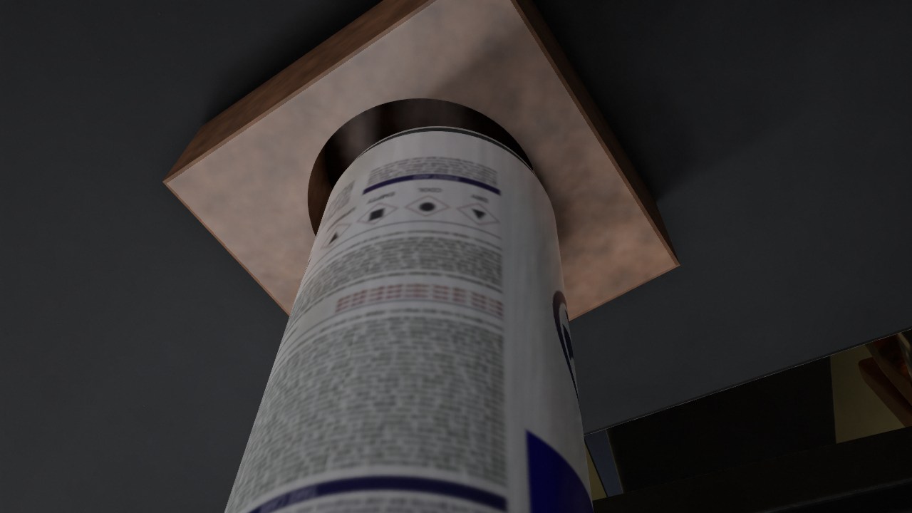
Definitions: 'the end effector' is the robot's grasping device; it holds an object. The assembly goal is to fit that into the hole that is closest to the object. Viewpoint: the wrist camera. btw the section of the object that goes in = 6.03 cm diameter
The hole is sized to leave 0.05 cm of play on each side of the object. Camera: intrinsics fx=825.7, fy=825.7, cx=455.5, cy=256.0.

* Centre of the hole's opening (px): [423, 208]
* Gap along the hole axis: 0.12 cm
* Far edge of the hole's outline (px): [415, 303]
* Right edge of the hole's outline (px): [539, 219]
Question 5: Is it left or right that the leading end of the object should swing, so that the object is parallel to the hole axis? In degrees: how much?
Left, 0.7°
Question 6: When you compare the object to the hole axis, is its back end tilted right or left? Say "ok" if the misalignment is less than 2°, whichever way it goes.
ok
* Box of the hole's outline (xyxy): [308, 98, 540, 303]
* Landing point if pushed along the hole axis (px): [441, 224]
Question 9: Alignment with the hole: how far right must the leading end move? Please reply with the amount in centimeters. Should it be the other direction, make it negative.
-0.49
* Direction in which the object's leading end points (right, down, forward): [0.03, -0.55, 0.84]
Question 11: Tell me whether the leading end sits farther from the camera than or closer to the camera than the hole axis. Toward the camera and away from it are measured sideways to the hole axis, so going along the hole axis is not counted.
Farther
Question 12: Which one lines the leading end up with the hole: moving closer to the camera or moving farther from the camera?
Closer
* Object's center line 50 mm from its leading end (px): [429, 346]
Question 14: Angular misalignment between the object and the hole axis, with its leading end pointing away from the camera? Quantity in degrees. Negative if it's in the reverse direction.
-1.4
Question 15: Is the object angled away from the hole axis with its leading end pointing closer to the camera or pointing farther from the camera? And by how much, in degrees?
Closer, 1.4°
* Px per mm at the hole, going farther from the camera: 3.3
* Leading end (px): [440, 226]
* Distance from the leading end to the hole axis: 0.64 cm
